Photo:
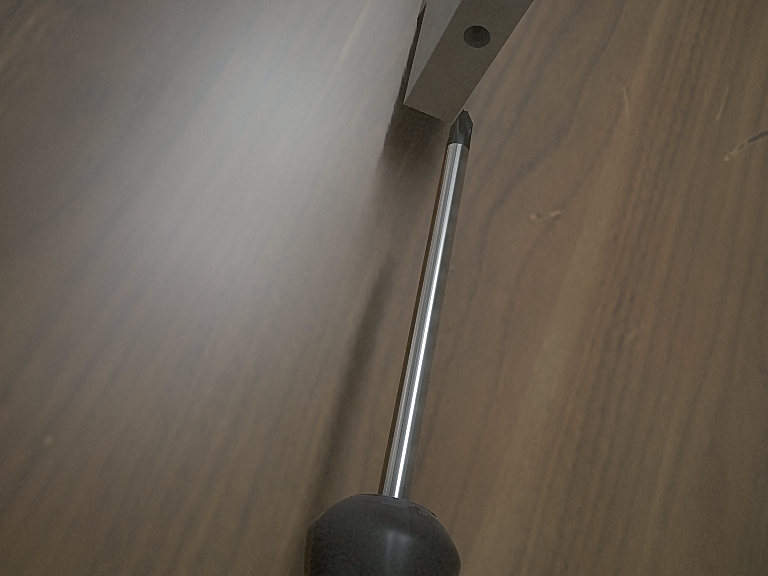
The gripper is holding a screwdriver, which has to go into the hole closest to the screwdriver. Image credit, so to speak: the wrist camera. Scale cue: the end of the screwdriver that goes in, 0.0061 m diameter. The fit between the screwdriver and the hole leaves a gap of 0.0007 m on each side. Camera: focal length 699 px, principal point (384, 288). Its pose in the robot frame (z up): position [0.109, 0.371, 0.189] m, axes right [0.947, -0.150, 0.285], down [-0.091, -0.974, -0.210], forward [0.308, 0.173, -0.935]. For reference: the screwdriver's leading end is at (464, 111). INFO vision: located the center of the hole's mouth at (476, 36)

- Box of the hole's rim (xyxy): [463, 25, 490, 47]
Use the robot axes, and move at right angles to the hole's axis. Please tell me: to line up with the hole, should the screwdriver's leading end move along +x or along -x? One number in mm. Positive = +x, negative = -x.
-0.5
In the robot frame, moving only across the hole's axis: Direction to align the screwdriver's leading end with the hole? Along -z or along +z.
+z
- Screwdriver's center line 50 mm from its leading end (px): (434, 271)
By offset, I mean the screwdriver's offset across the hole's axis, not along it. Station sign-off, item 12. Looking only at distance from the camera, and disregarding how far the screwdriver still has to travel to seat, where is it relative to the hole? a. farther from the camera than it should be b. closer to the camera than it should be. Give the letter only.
a
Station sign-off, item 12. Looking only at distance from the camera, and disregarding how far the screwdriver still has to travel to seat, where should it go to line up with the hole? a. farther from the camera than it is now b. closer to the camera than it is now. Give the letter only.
b
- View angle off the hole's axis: 39 degrees
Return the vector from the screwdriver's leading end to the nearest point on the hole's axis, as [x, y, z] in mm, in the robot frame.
[-0.5, 0.8, 2.2]
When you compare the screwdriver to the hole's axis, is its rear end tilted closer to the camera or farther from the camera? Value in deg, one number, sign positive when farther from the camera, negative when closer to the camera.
0
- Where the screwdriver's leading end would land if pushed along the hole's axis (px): (475, 43)
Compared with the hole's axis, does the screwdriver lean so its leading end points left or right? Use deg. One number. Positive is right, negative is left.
+1
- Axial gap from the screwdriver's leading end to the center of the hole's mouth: 26.3 mm
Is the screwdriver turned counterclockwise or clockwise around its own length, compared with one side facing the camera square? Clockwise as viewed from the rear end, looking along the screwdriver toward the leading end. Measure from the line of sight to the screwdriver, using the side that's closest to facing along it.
Clockwise
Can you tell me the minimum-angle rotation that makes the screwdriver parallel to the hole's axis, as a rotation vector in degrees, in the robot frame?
[0, 0, 1]
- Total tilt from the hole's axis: 1 degree
